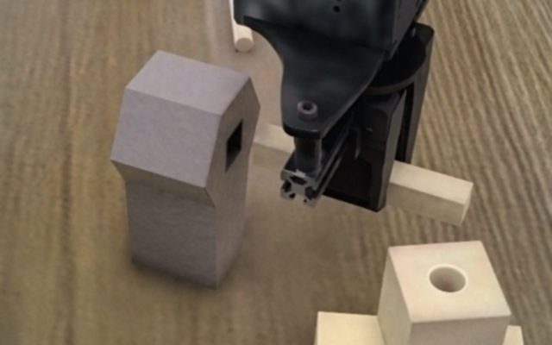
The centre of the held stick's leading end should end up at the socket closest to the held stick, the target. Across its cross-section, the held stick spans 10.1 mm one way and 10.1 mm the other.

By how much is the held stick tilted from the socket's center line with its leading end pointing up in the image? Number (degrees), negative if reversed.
+0.4
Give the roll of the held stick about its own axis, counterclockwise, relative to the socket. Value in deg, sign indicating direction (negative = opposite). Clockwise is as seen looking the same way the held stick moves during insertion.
+4.3
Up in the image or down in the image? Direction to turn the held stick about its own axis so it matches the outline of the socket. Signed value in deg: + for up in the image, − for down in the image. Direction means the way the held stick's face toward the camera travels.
+4.3
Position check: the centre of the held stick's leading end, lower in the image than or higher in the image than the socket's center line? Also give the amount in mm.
2.9 mm higher
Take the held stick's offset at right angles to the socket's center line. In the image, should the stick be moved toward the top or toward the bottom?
Bottom
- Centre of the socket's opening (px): (234, 145)
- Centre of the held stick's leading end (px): (258, 143)
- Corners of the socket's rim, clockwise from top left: (241, 121), (240, 149), (226, 169), (227, 141)
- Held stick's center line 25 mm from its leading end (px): (331, 164)
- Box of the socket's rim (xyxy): [226, 121, 241, 169]
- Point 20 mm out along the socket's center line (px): (292, 162)
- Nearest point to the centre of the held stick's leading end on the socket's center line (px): (257, 152)
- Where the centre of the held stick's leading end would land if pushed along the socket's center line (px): (235, 136)
